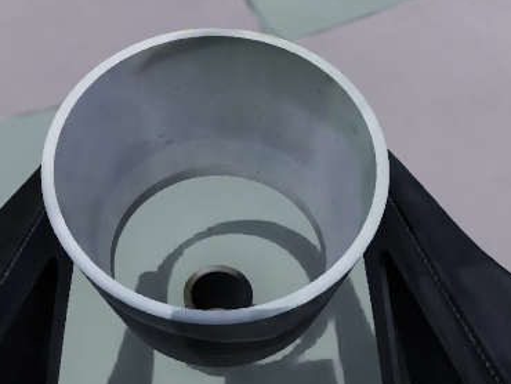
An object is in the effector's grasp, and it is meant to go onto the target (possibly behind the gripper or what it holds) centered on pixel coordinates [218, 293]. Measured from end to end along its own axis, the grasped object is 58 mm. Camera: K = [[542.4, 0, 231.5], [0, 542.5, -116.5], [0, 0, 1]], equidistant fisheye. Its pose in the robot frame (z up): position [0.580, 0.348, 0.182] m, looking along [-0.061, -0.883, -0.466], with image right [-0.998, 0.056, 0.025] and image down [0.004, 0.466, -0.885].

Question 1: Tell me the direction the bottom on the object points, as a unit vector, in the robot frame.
[-0.02, -0.09, -1.00]
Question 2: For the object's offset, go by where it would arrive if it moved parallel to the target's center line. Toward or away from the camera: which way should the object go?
Toward the camera
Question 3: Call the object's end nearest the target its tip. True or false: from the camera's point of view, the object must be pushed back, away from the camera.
False
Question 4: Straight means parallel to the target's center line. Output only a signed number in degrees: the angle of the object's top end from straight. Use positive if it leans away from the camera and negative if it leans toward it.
-5
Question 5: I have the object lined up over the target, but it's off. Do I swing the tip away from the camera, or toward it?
Toward the camera.
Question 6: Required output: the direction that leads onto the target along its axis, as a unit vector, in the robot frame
[0.00, 0.00, -1.00]
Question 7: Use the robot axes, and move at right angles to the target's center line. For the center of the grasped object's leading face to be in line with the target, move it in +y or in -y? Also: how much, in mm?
+y, 2.9 mm
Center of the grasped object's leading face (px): [218, 263]
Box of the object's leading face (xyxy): [106, 169, 331, 367]
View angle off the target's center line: 19°
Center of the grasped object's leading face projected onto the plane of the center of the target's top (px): [218, 284]
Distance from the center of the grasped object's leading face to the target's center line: 2.9 mm
